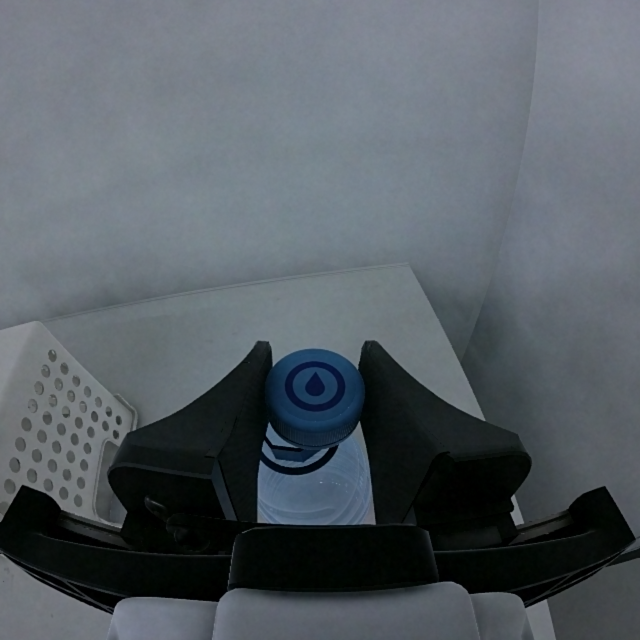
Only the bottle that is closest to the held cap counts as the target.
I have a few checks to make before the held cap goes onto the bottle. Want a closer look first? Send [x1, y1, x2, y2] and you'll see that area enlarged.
[240, 310, 460, 530]
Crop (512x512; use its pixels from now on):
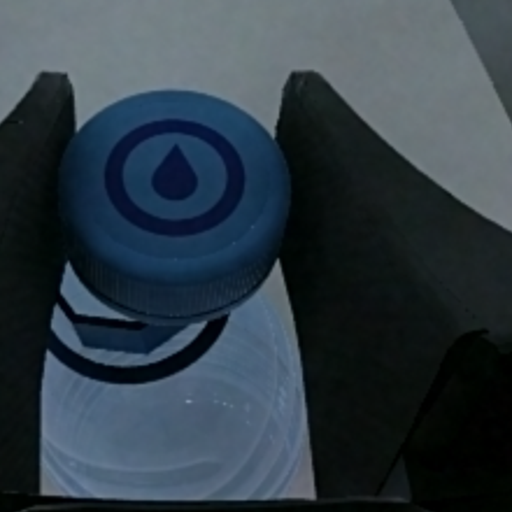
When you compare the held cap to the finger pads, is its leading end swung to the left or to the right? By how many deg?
1° right
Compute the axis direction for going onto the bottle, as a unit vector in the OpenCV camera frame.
[0.07, 0.70, 0.71]
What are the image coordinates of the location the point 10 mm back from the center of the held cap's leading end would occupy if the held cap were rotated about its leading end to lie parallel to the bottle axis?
(165, 188)
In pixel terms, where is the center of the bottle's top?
(119, 252)
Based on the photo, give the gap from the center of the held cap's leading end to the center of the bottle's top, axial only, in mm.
3
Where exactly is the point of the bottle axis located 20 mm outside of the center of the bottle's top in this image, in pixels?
(97, 177)
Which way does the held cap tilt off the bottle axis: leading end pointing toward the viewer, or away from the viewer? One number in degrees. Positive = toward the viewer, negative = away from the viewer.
-2
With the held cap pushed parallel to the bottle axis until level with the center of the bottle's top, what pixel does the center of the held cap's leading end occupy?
(173, 237)
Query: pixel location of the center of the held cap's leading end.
(171, 225)
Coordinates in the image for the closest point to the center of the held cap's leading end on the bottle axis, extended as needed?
(115, 241)
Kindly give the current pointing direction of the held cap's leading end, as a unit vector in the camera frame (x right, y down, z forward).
[-0.04, 0.70, 0.71]
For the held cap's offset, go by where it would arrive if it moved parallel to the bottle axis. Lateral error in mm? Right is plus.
8 mm
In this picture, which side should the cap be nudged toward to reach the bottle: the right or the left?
It should be nudged toward the left.
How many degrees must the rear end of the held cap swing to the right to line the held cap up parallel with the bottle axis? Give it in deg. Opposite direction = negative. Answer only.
-6
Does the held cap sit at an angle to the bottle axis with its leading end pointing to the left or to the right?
Left
